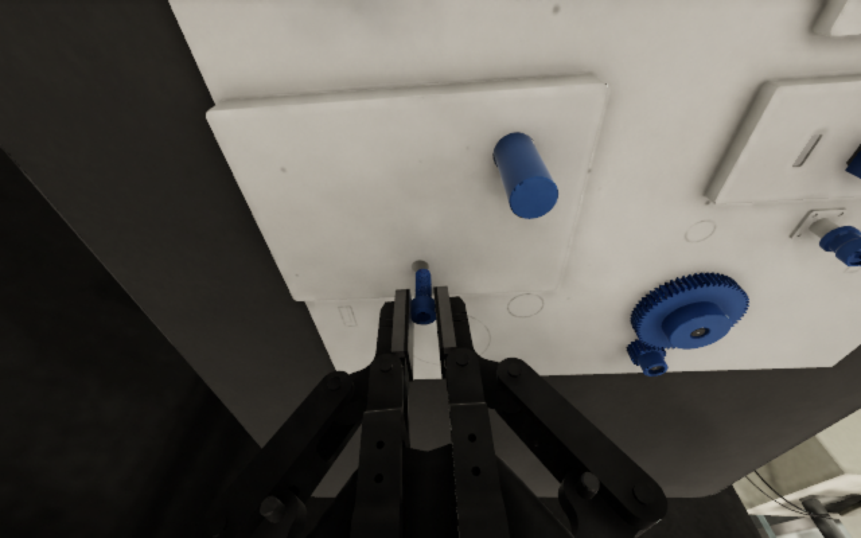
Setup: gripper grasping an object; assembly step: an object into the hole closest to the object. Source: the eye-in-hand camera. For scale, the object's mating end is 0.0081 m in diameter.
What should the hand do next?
Swing the object's back end 2 degrees toward the camera, pivoting on its leading end. Move the object 2 mm left and 2 mm toward the camera. Then push it straight in.
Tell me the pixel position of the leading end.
[423, 274]
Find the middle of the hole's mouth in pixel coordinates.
[420, 266]
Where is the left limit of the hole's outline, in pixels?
[411, 266]
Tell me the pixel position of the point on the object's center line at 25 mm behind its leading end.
[423, 311]
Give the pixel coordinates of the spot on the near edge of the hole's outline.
[420, 260]
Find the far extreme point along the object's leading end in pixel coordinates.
[423, 279]
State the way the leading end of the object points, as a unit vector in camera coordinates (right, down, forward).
[-0.02, -0.70, 0.72]
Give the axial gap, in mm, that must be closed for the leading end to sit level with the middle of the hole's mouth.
3 mm
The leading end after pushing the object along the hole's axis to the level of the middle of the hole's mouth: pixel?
[423, 269]
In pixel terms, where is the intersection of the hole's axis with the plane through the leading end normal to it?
[419, 271]
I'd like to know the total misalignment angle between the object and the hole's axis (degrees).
3 degrees
